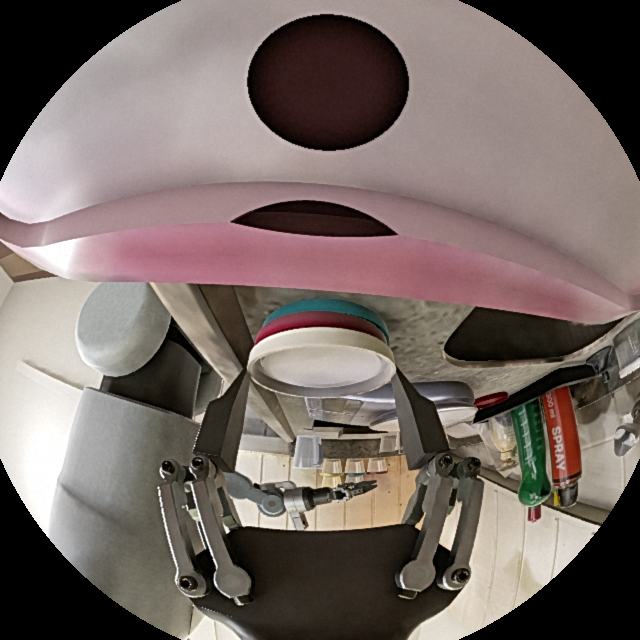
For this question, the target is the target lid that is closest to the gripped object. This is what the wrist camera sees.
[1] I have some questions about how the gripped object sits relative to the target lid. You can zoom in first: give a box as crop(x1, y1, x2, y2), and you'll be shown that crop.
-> crop(200, 150, 510, 460)
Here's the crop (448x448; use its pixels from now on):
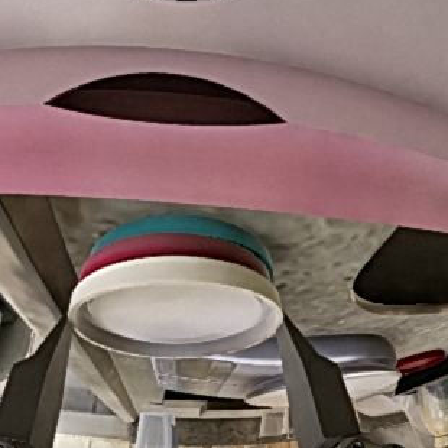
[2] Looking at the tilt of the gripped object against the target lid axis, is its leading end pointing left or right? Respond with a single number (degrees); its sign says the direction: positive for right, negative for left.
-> -1
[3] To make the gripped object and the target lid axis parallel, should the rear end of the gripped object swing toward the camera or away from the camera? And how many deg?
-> Away, 1 degree
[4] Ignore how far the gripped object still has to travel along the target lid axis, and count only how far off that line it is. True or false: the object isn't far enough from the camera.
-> True
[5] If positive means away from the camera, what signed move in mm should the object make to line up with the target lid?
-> +7.6 mm
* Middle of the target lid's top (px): (174, 304)
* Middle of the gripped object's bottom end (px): (175, 309)
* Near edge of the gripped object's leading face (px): (177, 254)
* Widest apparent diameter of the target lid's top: 194 px
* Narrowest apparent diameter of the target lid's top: 82 px
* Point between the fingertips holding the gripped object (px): (175, 305)
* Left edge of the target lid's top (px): (79, 300)
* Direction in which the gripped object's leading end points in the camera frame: [0.00, -0.83, 0.56]
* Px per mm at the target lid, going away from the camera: 1.0
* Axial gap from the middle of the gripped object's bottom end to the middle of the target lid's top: 5.4 mm
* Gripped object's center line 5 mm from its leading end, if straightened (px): (175, 321)
